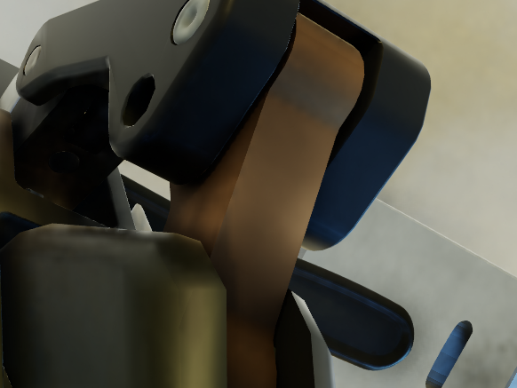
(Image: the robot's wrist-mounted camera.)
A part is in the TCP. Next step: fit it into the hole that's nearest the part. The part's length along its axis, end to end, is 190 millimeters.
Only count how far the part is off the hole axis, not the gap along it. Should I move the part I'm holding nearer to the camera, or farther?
I should move it nearer.
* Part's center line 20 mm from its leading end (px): [350, 321]
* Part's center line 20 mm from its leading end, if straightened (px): [351, 322]
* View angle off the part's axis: 46.1°
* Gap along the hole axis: 8.3 mm
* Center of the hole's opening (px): [447, 356]
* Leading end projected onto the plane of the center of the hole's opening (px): [430, 359]
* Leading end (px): [407, 349]
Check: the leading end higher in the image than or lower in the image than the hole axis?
Lower
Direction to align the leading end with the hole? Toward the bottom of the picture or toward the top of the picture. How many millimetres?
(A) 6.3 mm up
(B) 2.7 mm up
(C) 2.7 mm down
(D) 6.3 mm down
B
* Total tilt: 0.9°
